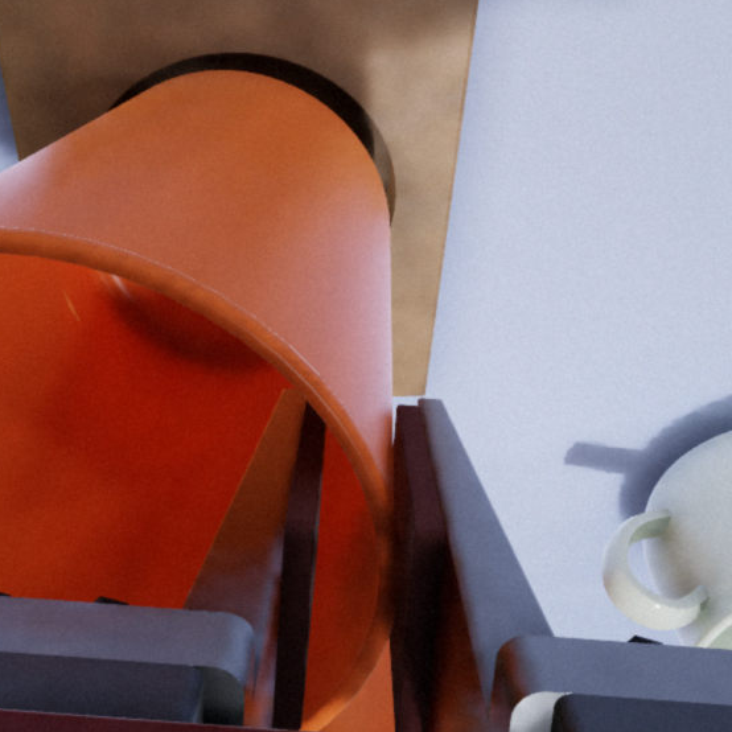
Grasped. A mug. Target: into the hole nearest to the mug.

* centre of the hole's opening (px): (241, 201)
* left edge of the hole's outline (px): (82, 190)
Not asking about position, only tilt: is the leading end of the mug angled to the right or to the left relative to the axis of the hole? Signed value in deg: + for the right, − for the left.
10.4
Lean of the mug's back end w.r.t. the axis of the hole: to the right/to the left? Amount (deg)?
left, 10.4°
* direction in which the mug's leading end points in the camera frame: [0.10, -0.45, 0.89]
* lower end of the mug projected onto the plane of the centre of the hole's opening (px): (237, 201)
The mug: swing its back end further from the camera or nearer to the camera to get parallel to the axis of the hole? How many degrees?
further, 9.9°
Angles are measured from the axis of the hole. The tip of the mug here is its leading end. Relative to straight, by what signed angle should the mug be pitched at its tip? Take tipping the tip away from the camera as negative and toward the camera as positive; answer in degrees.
+9.9°
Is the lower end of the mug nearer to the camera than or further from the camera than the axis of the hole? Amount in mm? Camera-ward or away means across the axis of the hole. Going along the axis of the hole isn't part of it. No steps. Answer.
0.0 mm
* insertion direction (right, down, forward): [-0.06, -0.61, 0.79]
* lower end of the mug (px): (235, 225)
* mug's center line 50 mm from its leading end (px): (175, 333)
